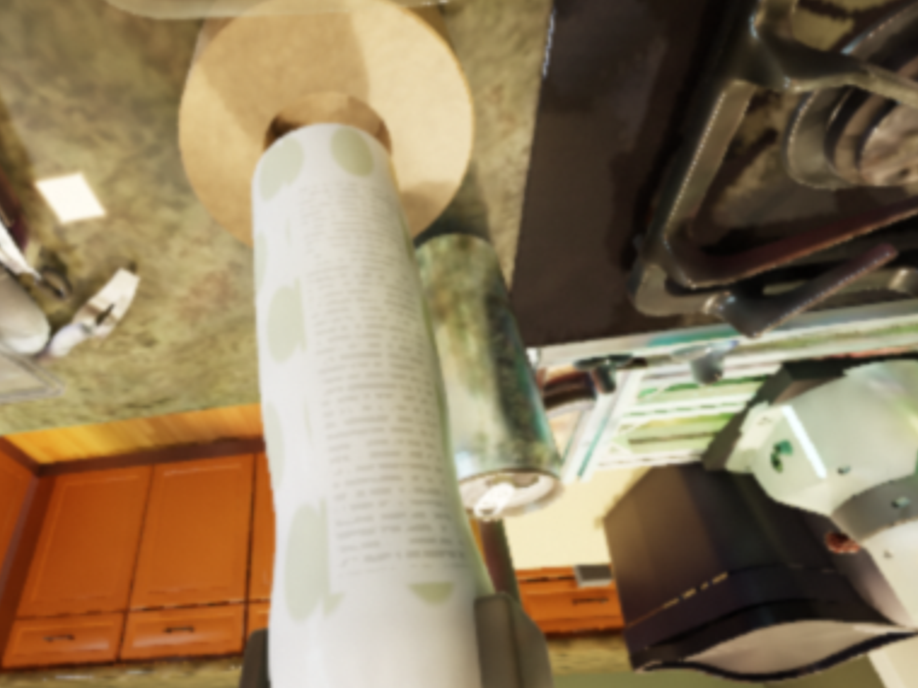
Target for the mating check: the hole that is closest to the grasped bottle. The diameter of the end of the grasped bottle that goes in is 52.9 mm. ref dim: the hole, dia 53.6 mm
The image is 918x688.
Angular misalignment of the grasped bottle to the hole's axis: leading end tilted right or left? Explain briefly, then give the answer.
Leading end at [324, 185]
50 mm back along its center line: [337, 290]
If it were straight, that would be at [327, 281]
The difference has a component of 9.6 px right
At about 3.16 px/mm, that's 9.6 / 3.16 = 3.0 mm
Its rear end leans asin(3.0 / 50) = 3° that way, so its leading end points left
=> Left
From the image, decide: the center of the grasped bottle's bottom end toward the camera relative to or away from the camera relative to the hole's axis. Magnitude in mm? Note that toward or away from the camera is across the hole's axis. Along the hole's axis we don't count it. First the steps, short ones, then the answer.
Leading end at [324, 185], hole at [327, 157]
Gap along the axis ≈ 29.9 mm
Pushed straight in, it lands at [322, 140]
Its miss has a component of 17.3 px toward the camera
Scale that way ≈ 2.27 px/mm
Offset = 17.3 / 2.27 = 7.6 mm
=> Toward, 7.6 mm
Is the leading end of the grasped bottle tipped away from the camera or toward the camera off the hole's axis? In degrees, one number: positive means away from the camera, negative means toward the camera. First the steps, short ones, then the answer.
If it were straight, the grasped bottle would be seen about 34° from end-on
It's seen about 40° from end-on
Its rear end leans 40 - 34 = 6° away from the camera, so its leading end points toward the camera
=> -6
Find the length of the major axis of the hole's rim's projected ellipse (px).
130 px
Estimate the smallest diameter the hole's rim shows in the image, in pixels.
119 px
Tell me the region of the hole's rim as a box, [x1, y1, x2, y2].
[262, 92, 392, 211]
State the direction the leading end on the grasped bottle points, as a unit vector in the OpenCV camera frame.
[-0.09, -0.85, 0.52]
